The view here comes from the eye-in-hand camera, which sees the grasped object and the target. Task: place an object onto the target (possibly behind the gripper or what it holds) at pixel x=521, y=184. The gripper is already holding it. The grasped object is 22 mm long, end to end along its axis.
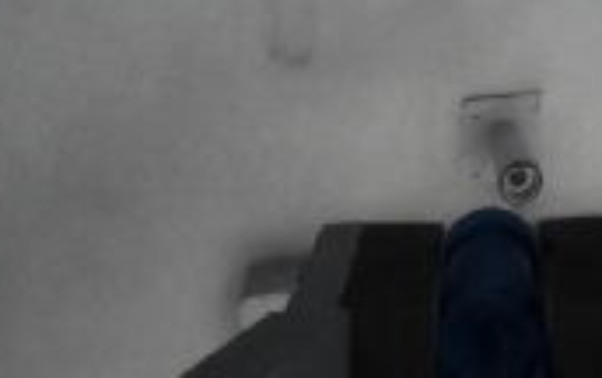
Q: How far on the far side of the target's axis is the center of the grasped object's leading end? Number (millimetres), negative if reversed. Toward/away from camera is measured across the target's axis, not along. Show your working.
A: Leading end at (489,260), target at (521,184)
Gap along the axis ≈ 27.2 mm
Pushed straight on, it lands at (461,147)
Its miss has a component of 57.7 px closer to the camera
Scale that way ≈ 5.2 px/mm
Offset = 57.7 / 5.2 = 11.1 mm
Answer: -11.1
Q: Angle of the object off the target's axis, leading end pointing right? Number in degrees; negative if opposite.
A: 8
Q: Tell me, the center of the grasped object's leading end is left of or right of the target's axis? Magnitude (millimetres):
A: 8.2 mm left
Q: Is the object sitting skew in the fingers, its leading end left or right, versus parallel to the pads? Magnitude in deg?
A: 0°
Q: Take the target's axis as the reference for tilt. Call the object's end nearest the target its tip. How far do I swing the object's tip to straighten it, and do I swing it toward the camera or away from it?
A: 8°, toward the camera
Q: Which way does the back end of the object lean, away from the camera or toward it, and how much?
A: Toward the camera, 8 degrees.
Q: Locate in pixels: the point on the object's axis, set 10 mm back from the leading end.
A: (489,316)
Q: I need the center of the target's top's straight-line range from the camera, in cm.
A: 13.0 cm
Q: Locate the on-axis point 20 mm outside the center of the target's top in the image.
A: (552,265)
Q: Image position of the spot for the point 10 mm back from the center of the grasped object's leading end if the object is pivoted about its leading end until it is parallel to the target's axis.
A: (504,322)
